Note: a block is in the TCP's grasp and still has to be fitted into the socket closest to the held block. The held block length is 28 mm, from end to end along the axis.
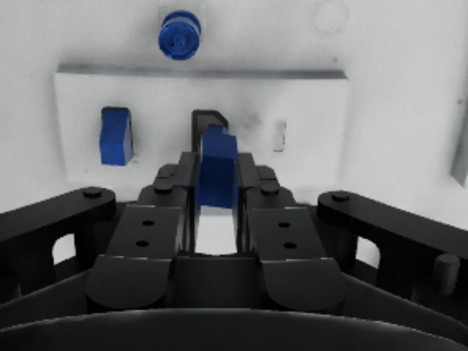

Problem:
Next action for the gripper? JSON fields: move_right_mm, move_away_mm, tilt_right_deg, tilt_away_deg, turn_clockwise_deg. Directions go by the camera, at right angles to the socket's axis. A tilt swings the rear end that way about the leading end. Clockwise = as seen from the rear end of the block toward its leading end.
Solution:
{"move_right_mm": -2.6, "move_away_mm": -2.0, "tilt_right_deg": 1, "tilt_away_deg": 0, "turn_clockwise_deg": 0}
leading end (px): (216, 144)
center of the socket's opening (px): (209, 136)
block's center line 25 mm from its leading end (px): (216, 178)
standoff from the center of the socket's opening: 2.6 mm
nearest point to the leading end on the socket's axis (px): (210, 139)
